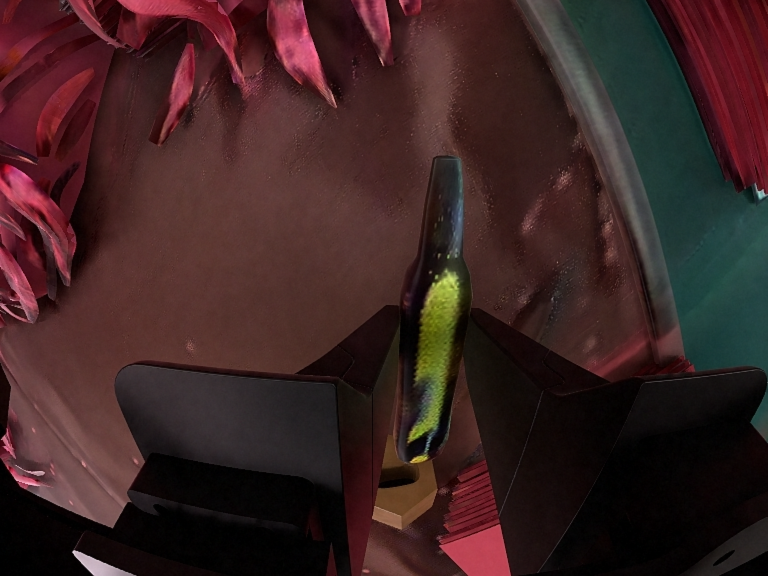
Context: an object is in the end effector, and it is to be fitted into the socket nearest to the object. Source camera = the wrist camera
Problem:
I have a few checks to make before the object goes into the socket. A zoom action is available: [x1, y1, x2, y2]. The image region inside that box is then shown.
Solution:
[340, 330, 540, 530]
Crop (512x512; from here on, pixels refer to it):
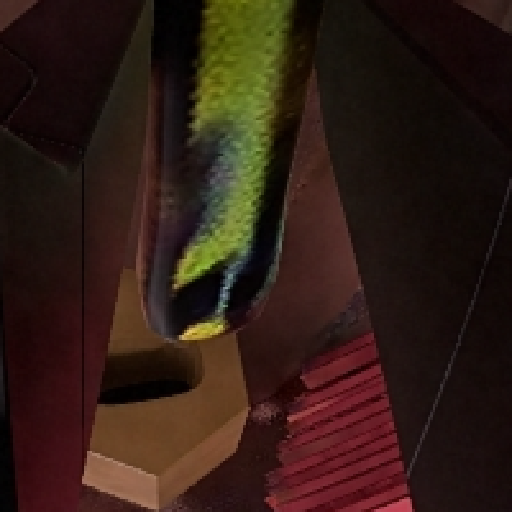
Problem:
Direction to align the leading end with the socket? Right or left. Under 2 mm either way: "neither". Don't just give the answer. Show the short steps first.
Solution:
Leading end at (199, 327), socket at (140, 368)
Gap along the axis ≈ 16.4 mm
Pushed straight in, it lands at (195, 359)
Its miss has a component of 55.0 px right
Scale that way ≈ 6.1 px/mm
Offset = 55.0 / 6.1 = 9.0 mm
Final answer: Left
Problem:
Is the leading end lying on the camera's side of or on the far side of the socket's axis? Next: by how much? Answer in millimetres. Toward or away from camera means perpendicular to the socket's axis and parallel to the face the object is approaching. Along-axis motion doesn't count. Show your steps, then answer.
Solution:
Leading end at (199, 327), socket at (140, 368)
Gap along the axis ≈ 16.4 mm
Pushed straight in, it lands at (195, 359)
Its miss has a component of 10.2 px away from the camera
Scale that way ≈ 5.63 px/mm
Offset = 10.2 / 5.63 = 1.8 mm
Final answer: 1.8 mm to the far side
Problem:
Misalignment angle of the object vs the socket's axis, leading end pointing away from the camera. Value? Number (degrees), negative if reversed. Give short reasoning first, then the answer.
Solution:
Leading end at (199, 327)
50 mm back along its center line: (229, 93)
If it were straight, that would be at (214, 177)
The difference has a component of 91.2 px away from the camera
At about 7.7 px/mm, that's 91.2 / 7.7 = 11.8 mm
Its tail end leans asin(11.8 / 50) = 14° that way, so its leading end points towards the camera
Final answer: -14
